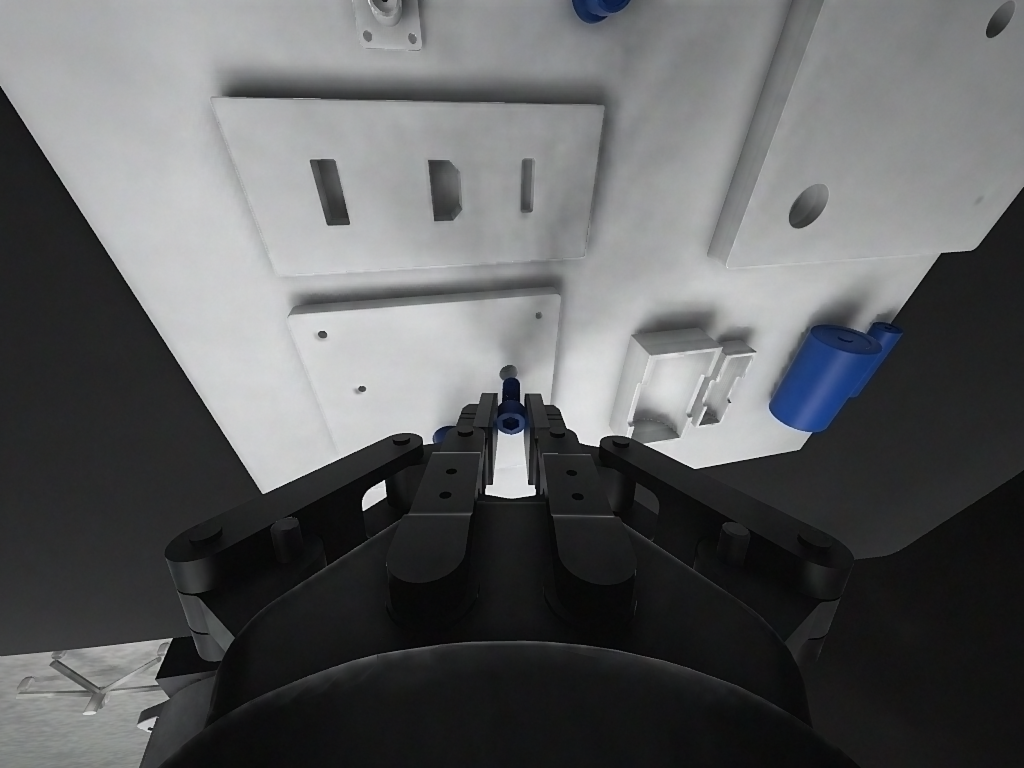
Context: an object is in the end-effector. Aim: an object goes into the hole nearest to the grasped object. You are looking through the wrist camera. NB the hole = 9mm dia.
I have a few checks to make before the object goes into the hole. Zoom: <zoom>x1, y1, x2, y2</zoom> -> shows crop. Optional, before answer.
<zoom>470, 340, 570, 440</zoom>
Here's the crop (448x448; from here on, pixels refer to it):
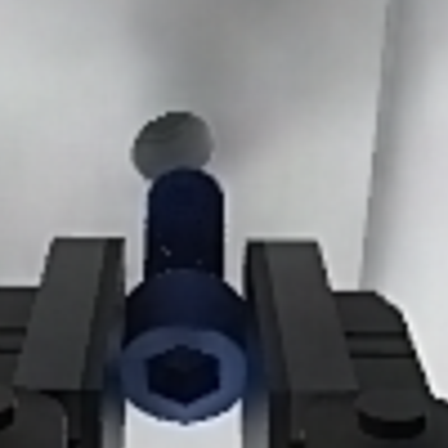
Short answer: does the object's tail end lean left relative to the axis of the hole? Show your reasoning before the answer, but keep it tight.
Leading end at (184, 195)
20 mm back along its center line: (183, 317)
If it were straight, that would be at (229, 317)
The difference has a component of 42.7 px left
At about 10.22 px/mm, that's 42.7 / 10.22 = 4.2 mm
Its tail end leans asin(4.2 / 20) = 12° that way, so its leading end points right
Final answer: Yes
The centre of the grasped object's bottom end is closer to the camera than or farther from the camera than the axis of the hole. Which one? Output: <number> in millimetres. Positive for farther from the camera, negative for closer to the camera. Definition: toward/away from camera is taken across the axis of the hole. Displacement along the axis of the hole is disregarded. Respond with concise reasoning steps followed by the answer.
Leading end at (184, 195), hole at (173, 148)
Gap along the axis ≈ 5.0 mm
Pushed straight in, it lands at (174, 168)
Its miss has a component of 18.8 px farther from the camera
Scale that way ≈ 7.21 px/mm
Offset = 18.8 / 7.21 = 2.6 mm
Final answer: 2.6
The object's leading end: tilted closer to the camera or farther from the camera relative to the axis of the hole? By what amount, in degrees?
5 degrees farther
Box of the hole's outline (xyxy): [133, 113, 214, 182]
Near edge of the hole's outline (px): (162, 116)
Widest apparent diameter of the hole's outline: 83 px
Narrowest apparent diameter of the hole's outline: 66 px
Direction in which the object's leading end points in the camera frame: [0.00, -0.60, 0.80]
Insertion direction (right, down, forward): [-0.22, -0.60, 0.77]
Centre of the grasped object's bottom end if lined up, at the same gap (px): (183, 176)
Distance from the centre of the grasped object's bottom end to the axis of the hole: 2.7 mm
